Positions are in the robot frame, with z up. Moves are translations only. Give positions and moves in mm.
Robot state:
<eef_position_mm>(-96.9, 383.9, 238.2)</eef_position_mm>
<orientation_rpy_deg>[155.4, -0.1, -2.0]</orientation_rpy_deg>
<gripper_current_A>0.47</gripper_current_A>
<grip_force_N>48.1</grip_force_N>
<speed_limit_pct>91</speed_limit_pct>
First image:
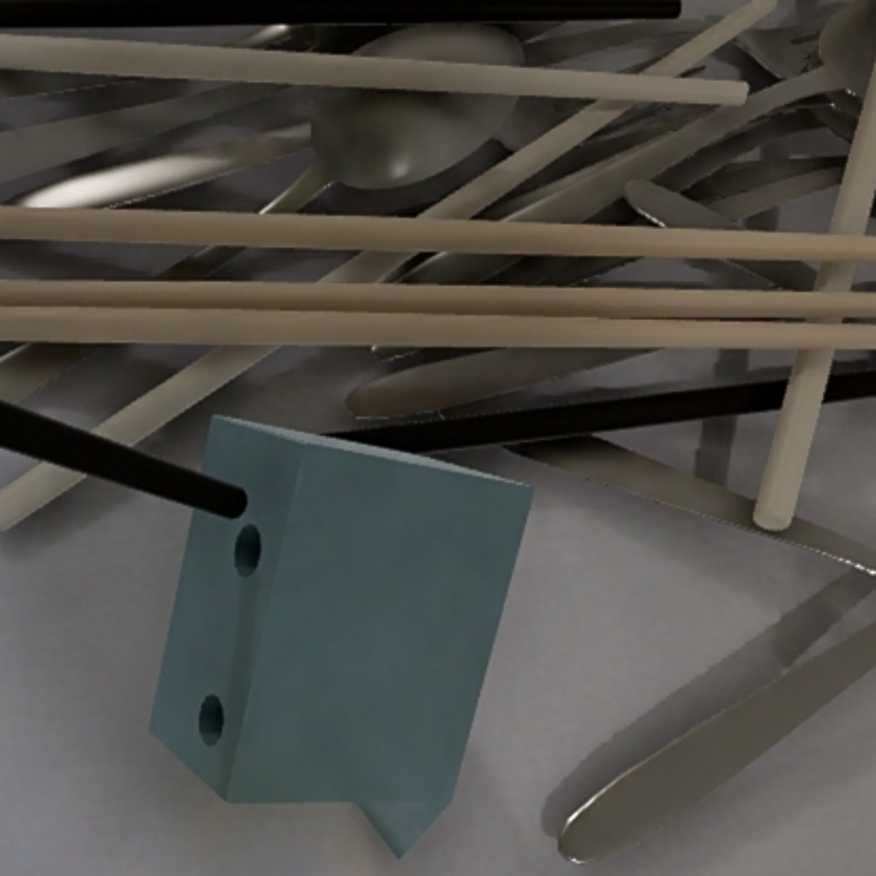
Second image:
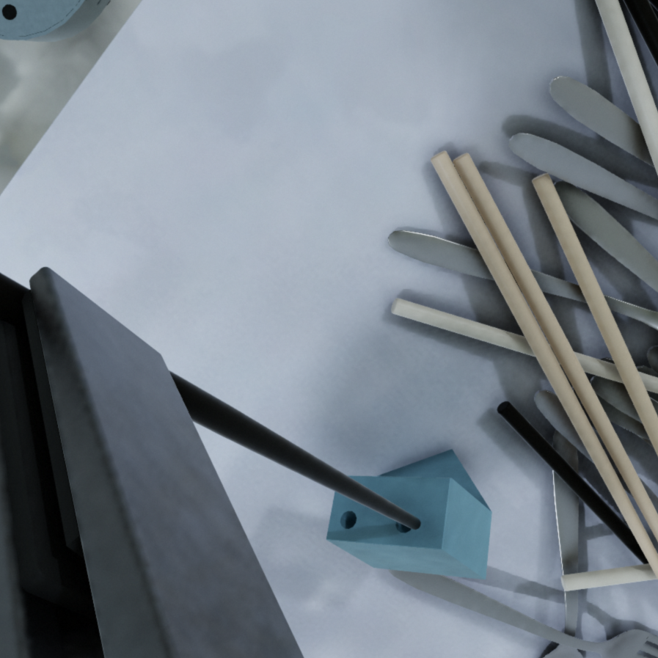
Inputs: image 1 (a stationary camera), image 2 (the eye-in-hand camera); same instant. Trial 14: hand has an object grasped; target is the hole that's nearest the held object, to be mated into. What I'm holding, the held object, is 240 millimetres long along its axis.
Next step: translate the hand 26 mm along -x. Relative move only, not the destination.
(-26.0, 0.0, 0.0)
